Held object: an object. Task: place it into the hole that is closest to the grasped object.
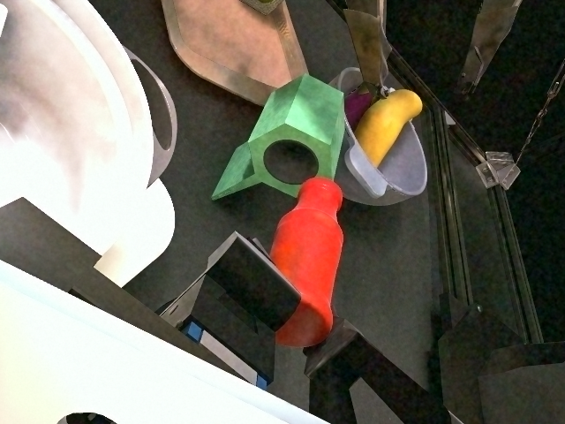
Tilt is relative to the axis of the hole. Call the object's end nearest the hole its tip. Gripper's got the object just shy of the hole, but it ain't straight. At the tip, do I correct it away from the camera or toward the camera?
Toward
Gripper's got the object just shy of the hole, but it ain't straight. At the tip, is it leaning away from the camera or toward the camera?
Away
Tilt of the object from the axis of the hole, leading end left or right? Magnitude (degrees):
1 degree right
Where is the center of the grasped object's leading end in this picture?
(321, 193)
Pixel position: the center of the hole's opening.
(290, 163)
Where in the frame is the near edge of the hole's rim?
(295, 142)
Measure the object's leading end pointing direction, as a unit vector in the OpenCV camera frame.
[0.23, -0.63, 0.74]
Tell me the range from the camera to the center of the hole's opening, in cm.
22.6 cm
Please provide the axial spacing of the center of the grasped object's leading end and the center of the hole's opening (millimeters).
19.7
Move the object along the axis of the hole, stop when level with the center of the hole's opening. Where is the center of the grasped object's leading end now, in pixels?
(327, 168)
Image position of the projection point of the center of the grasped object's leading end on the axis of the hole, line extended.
(282, 187)
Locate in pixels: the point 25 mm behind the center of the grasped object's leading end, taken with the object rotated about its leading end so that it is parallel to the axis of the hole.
(311, 231)
